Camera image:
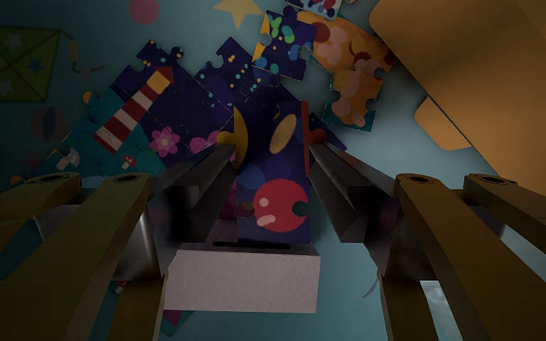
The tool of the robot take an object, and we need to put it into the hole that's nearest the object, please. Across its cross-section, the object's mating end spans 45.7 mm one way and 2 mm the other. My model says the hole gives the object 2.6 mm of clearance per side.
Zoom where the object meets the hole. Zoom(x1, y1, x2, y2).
zoom(130, 80, 380, 330)
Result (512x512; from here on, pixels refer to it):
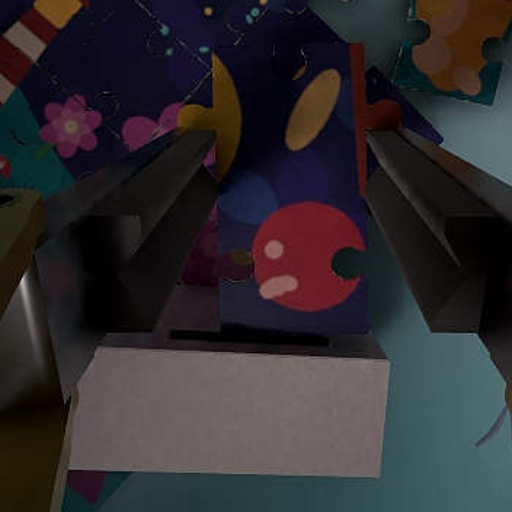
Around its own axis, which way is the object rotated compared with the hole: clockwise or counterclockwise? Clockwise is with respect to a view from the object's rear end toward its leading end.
Clockwise
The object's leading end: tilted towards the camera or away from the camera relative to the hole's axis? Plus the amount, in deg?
1° towards
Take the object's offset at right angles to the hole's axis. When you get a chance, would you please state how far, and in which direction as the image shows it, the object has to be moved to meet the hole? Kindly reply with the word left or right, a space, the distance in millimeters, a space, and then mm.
left 13.6 mm
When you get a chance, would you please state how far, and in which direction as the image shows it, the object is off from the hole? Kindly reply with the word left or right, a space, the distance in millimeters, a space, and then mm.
right 13.6 mm
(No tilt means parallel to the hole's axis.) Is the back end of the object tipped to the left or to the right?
left
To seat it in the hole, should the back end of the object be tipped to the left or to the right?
right
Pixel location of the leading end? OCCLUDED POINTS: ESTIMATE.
[294, 334]
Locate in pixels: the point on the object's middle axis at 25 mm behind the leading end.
[292, 254]
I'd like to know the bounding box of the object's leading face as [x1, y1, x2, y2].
[221, 332, 368, 337]
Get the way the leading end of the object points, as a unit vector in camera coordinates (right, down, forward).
[0.02, 1.00, 0.04]
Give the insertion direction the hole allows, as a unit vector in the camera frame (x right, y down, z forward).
[-0.08, 1.00, 0.06]
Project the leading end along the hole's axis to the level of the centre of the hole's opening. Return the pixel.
[294, 342]
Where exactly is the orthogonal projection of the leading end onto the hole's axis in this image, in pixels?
[250, 330]
